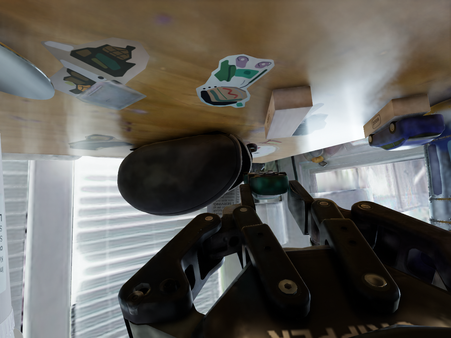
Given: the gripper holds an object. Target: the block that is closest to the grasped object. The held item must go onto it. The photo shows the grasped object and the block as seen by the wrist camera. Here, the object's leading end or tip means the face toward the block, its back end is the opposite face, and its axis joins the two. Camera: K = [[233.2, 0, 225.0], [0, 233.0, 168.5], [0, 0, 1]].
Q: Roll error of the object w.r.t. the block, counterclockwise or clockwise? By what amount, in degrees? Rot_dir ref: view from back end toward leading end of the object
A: Clockwise, 5°

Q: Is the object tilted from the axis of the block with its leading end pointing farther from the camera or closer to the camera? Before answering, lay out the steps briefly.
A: If it were straight, the object would be seen about 84° from end-on
It's seen about 92° from end-on
Its back end leans 92 - 84 = 8° farther from the camera, so its leading end points closer to the camera
So: Closer

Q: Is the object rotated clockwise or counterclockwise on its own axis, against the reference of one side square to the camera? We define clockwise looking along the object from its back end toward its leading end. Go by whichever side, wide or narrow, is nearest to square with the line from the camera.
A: Clockwise

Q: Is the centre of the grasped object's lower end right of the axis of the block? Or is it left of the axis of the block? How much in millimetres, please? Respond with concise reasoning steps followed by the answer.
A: Leading end at (261, 171), block at (284, 126)
Gap along the axis ≈ 35.2 mm
Pushed straight on, it lands at (257, 129)
Its miss has a component of 27.0 px left
Scale that way ≈ 1.26 px/mm
Offset = 27.0 / 1.26 = 21.4 mm
So: Left, 21.4 mm

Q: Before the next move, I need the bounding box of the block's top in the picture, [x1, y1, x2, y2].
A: [265, 106, 313, 139]

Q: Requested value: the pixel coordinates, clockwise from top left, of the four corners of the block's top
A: (274, 110), (313, 106), (291, 137), (265, 139)

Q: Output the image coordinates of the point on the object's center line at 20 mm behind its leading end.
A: (263, 196)

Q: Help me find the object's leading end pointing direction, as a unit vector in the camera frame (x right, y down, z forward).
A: [-0.07, -1.00, -0.01]

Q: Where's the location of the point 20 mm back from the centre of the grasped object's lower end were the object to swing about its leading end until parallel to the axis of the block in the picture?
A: (264, 196)
